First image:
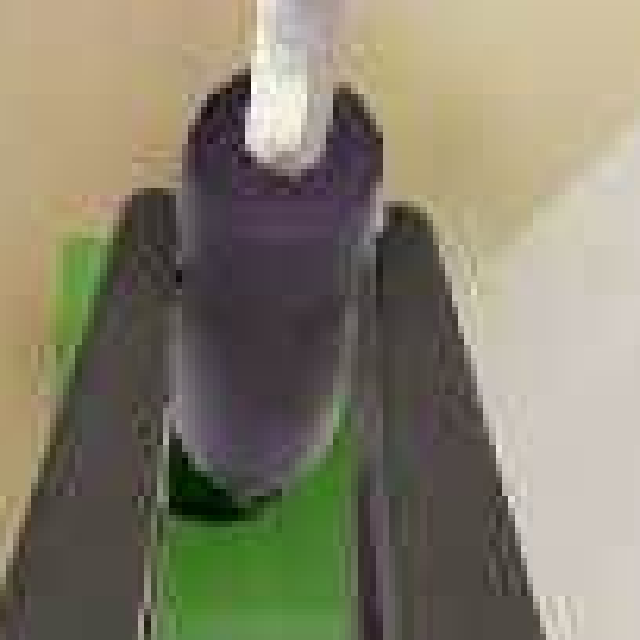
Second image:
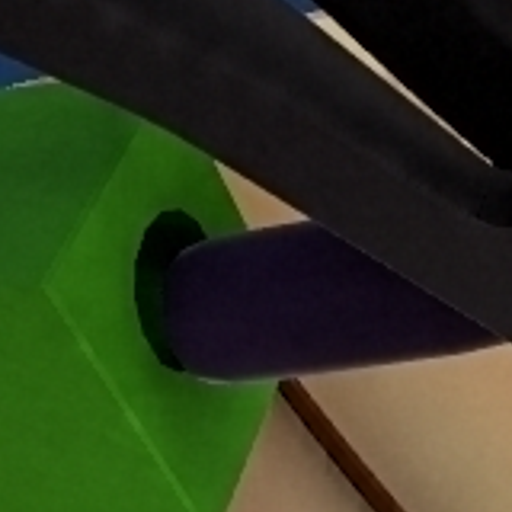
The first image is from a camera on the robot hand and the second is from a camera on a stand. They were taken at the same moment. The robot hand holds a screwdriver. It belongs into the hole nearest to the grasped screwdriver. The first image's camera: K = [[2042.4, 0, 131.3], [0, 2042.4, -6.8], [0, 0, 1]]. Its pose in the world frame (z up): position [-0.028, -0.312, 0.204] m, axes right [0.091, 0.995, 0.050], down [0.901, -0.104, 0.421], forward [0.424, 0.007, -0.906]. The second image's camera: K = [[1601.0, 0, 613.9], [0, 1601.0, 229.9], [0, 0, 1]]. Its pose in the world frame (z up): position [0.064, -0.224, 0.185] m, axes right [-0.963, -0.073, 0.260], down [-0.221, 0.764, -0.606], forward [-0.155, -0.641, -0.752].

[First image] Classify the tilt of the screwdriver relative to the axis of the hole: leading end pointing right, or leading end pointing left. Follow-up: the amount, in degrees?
0°
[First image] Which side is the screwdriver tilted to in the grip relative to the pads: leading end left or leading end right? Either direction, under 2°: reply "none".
none
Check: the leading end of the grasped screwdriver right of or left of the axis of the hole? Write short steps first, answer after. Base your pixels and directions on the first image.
Leading end at (252, 429), hole at (214, 440)
Gap along the axis ≈ 2.2 mm
Pushed straight in, it lands at (251, 439)
Its miss has a component of 36.5 px right
Scale that way ≈ 12.0 px/mm
Offset = 36.5 / 12.0 = 3.0 mm
So: right
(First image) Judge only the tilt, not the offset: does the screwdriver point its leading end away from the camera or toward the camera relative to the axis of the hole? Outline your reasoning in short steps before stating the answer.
Leading end at (252, 429)
50 mm back along its center line: (282, 166)
If it were straight, that would be at (288, 103)
The difference has a component of 62.0 px toward the camera
At about 13.68 px/mm, that's 62.0 / 13.68 = 4.5 mm
Its back end leans asin(4.5 / 50) = 5° that way, so its leading end points away from the camera
So: away
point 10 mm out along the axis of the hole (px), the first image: (218, 389)
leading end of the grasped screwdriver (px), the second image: (191, 315)
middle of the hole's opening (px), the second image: (179, 290)
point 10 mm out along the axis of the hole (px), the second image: (282, 284)
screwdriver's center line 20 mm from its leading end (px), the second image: (397, 286)
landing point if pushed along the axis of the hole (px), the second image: (168, 316)
